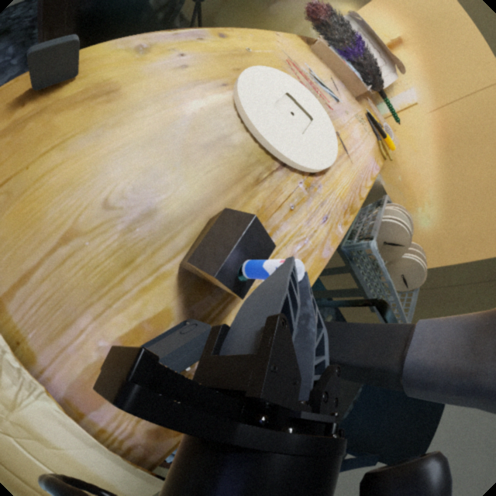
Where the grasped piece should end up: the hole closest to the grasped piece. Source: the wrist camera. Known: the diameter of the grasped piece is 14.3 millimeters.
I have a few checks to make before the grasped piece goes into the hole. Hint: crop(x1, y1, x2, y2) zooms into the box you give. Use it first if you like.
crop(200, 210, 300, 310)
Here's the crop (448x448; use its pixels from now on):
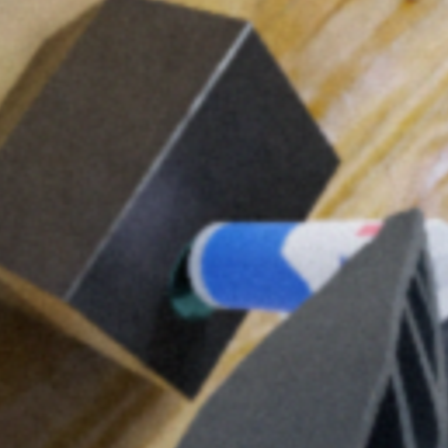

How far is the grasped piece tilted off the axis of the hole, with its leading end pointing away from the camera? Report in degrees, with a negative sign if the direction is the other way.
+17

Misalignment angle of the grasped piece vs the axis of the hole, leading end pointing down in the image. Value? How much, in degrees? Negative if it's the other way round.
+13

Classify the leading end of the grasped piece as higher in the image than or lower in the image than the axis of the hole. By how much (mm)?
2.9 mm higher

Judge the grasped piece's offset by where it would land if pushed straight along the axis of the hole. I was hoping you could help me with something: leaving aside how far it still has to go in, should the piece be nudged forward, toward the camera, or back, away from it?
back

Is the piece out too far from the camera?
No
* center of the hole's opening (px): (203, 276)
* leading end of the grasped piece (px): (218, 264)
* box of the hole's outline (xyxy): [171, 234, 233, 317]
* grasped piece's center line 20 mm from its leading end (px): (298, 267)
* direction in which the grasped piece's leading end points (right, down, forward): [-0.62, 0.05, 0.78]
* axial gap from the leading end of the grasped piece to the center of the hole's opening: 6.3 mm
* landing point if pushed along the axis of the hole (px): (192, 253)
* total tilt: 21°
